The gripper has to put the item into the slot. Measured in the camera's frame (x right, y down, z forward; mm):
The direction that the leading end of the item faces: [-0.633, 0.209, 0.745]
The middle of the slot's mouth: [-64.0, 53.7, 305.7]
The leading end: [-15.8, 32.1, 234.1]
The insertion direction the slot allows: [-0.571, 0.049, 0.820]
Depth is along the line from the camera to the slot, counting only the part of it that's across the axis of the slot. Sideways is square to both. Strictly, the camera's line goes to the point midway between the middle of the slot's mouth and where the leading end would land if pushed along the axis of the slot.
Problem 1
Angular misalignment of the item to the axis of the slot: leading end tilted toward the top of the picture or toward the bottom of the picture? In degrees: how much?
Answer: 10 degrees down
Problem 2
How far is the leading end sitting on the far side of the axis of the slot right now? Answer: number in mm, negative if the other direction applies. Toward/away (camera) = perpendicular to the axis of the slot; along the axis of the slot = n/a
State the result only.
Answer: -5.6
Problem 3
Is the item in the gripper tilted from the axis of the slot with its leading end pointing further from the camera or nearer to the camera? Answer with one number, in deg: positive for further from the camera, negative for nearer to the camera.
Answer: -3
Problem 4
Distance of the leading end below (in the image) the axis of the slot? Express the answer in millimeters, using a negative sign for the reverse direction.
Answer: -16.5
